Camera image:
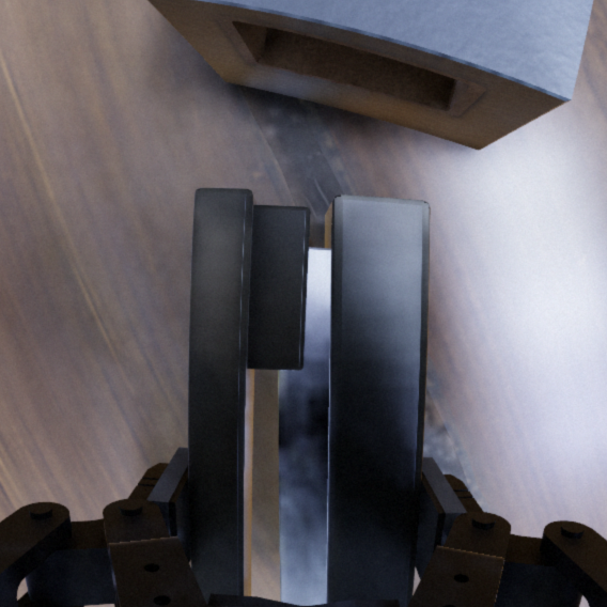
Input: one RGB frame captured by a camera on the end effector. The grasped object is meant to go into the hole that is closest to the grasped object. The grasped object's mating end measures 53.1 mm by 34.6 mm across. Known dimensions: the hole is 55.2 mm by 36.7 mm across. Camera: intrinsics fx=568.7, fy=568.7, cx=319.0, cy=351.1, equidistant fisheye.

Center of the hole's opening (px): [351, 68]
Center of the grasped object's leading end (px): [312, 201]
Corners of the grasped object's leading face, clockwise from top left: [194, 186], [434, 198], [403, 216], [215, 207]
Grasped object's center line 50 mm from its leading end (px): [303, 403]
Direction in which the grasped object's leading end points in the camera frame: [0.05, -0.99, -0.12]
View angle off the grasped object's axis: 81.7 degrees
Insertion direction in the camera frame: [0.27, -0.94, -0.23]
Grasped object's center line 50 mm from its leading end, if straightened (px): [261, 390]
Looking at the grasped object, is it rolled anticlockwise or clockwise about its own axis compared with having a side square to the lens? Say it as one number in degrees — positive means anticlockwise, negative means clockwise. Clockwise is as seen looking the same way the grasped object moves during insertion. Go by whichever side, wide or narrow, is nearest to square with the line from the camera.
-1.7
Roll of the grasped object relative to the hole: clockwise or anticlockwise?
Clockwise
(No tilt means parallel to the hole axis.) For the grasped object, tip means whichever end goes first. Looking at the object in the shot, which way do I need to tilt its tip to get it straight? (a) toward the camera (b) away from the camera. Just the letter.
a
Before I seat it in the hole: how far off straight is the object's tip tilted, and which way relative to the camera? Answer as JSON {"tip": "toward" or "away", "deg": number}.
{"tip": "away", "deg": 7.4}
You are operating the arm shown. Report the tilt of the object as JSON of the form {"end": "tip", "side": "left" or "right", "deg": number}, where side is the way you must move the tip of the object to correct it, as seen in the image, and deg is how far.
{"end": "tip", "side": "right", "deg": 12.8}
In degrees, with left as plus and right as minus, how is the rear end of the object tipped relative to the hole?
-12.8°
